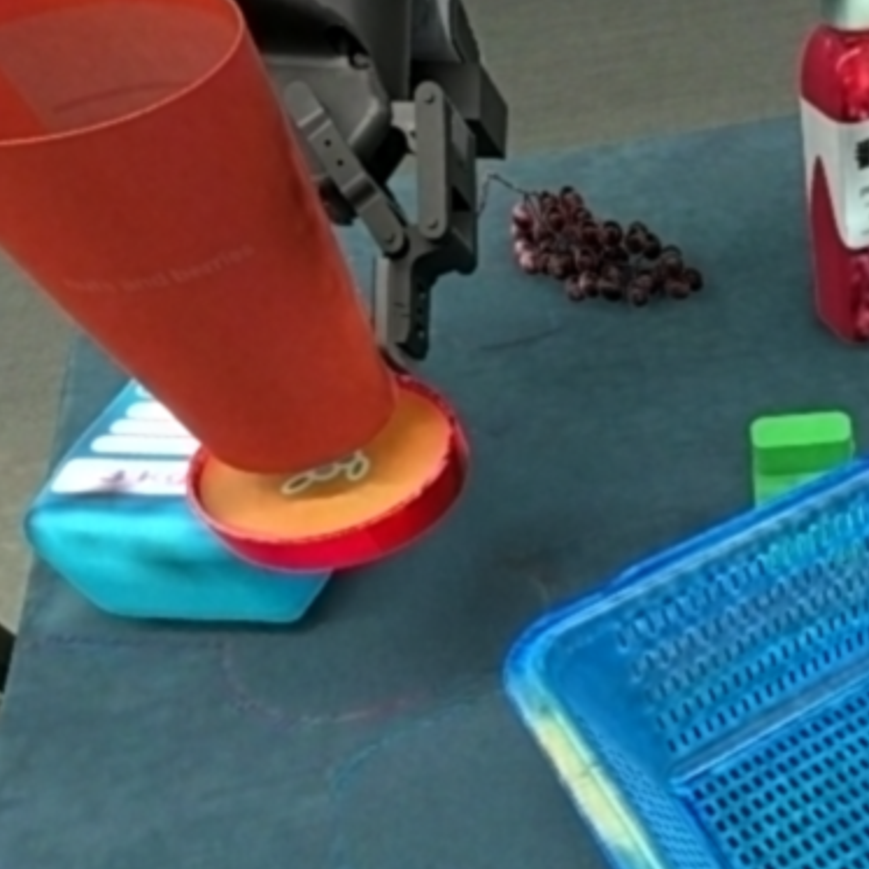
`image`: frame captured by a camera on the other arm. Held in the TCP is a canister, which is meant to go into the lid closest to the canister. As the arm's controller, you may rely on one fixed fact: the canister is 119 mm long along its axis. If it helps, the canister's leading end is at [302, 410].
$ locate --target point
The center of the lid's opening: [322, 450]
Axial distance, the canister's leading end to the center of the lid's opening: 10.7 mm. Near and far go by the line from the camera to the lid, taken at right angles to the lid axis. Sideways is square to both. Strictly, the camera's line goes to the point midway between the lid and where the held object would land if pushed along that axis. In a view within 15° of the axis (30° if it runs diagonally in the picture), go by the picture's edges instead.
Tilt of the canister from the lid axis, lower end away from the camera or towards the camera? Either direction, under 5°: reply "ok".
ok
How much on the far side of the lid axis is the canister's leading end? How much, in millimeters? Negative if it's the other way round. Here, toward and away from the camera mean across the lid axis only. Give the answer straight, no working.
+13
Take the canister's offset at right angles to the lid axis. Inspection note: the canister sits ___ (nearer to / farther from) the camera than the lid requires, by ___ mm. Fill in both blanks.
Farther from, 13 mm
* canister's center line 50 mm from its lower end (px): [219, 288]
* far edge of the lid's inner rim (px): [281, 389]
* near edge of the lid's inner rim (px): [368, 519]
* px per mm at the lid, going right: 2.4
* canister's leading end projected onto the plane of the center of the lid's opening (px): [317, 433]
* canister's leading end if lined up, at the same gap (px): [307, 428]
